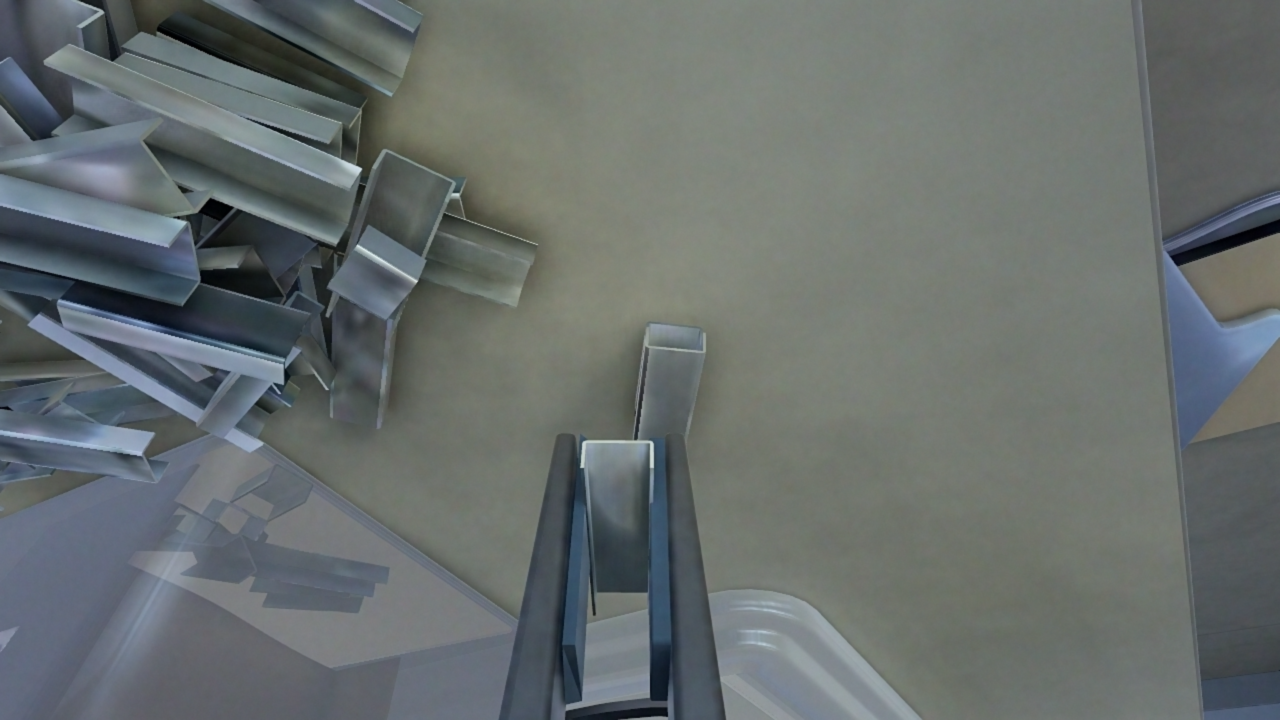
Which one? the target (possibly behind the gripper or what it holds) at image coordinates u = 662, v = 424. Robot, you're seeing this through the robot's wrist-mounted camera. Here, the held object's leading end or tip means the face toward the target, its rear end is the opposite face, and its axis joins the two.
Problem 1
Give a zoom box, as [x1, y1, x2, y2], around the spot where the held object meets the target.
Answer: [380, 220, 810, 650]
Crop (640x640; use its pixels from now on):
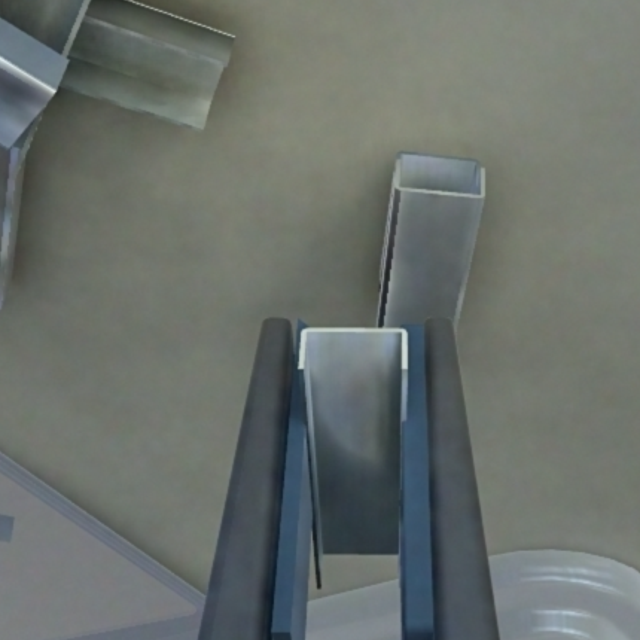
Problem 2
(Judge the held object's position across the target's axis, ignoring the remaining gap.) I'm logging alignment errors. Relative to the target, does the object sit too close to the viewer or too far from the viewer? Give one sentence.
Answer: It sits too close to the viewer.
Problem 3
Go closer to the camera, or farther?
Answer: Farther.
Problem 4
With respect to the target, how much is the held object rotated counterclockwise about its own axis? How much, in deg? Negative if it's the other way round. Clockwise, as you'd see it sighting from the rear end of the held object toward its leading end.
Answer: +5
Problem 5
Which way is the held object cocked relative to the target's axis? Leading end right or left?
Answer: left
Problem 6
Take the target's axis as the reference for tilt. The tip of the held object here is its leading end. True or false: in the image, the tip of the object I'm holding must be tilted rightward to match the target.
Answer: True
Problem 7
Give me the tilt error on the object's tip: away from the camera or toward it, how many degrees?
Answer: Away from the camera, 4°
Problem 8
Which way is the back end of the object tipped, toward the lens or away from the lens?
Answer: Toward the lens
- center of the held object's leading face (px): (357, 452)
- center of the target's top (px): (421, 304)
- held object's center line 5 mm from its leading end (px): (357, 484)
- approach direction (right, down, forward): [0.06, -0.71, 0.70]
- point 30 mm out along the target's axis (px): (413, 477)
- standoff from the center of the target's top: 28 mm
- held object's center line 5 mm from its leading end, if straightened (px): (354, 485)
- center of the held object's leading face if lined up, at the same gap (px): (414, 462)
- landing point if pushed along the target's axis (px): (371, 295)
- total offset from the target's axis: 8 mm
